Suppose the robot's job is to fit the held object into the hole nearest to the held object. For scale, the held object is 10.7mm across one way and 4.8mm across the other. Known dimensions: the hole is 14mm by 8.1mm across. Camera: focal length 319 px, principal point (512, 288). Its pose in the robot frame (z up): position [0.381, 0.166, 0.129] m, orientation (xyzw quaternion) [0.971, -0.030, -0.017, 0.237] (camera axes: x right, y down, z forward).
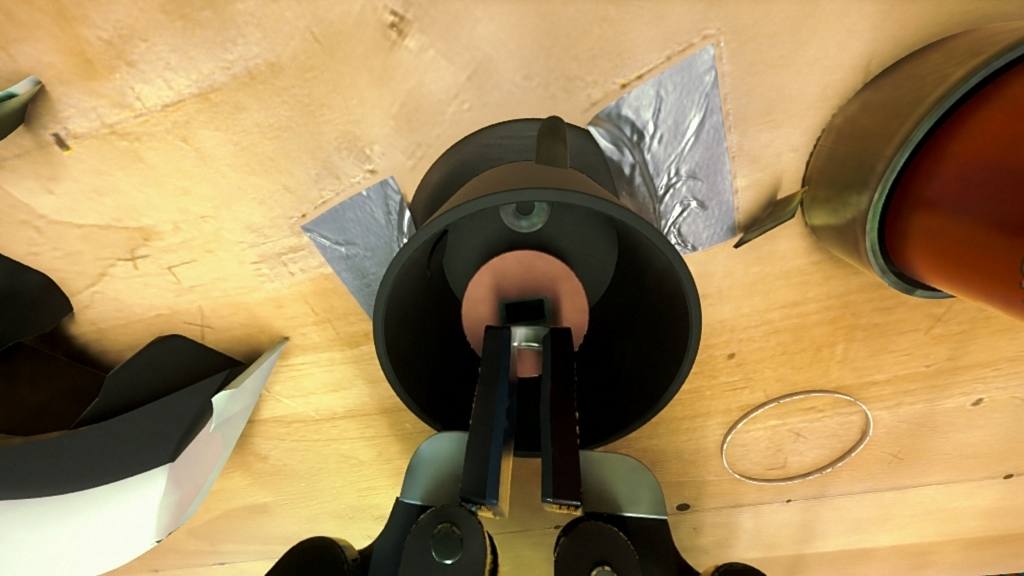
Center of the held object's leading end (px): (533, 342)
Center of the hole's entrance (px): (524, 313)
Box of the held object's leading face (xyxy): [518, 333, 548, 351]
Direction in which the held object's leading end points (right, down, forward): [0.10, 0.22, 0.97]
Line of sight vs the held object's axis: 4°
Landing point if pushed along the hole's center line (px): (533, 339)
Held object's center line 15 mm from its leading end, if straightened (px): (534, 351)
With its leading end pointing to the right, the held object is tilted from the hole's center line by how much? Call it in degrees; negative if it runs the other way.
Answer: 3
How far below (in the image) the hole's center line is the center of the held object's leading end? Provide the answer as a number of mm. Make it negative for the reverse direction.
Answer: 8.6
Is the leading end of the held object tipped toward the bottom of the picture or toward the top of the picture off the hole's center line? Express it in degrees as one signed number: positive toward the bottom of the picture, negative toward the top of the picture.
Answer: 13
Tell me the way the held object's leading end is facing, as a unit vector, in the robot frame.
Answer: [0.04, -0.65, -0.76]
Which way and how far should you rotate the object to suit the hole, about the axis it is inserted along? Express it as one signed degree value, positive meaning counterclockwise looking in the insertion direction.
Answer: +10°
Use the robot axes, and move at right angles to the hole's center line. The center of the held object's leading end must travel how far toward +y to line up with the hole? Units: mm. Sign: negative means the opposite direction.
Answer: 7.7
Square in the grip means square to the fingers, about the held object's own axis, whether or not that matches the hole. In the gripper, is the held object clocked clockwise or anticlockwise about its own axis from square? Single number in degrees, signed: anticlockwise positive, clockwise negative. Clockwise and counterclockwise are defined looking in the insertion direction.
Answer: -2
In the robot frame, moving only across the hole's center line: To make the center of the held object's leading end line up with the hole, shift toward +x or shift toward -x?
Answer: -x
